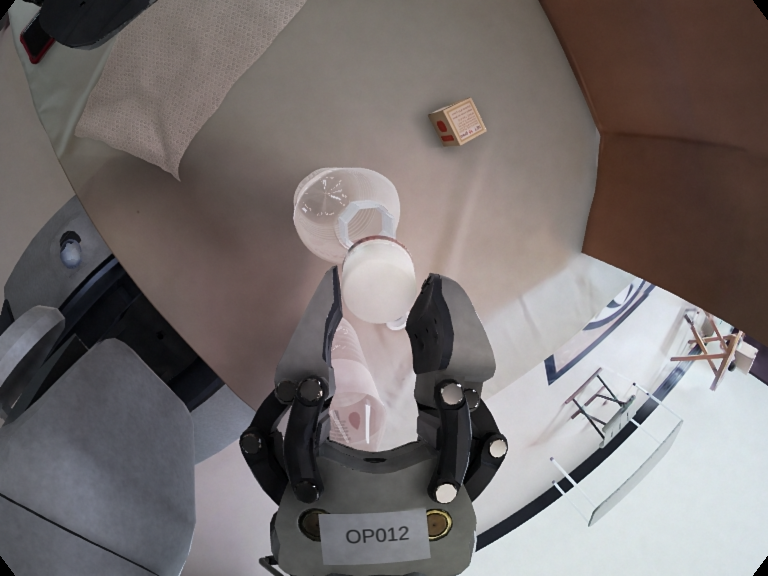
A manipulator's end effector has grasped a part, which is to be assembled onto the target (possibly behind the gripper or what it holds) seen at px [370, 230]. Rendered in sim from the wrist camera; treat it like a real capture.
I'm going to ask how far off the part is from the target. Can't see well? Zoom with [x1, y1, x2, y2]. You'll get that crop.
[300, 160, 490, 350]
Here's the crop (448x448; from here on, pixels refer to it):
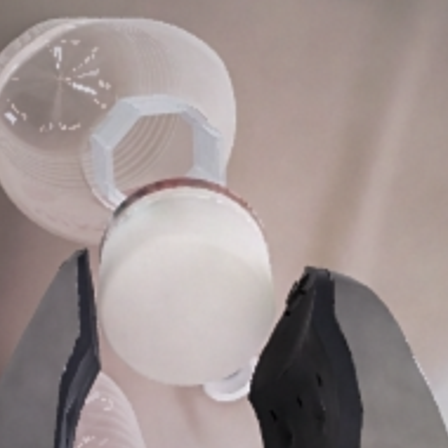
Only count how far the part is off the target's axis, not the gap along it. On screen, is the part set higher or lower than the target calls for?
lower
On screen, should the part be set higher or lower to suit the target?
higher
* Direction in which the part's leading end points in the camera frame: [-0.03, -0.51, 0.86]
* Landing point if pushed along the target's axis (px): [170, 241]
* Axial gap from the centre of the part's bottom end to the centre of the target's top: 10 mm
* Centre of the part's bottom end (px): [183, 256]
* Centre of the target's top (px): [166, 166]
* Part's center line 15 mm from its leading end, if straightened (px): [207, 283]
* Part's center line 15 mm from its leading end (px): [184, 296]
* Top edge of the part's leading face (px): [183, 177]
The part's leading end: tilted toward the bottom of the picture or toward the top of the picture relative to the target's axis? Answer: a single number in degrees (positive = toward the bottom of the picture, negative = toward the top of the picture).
-8
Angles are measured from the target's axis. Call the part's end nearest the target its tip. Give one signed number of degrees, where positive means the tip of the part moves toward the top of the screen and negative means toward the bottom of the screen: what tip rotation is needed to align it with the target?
-8
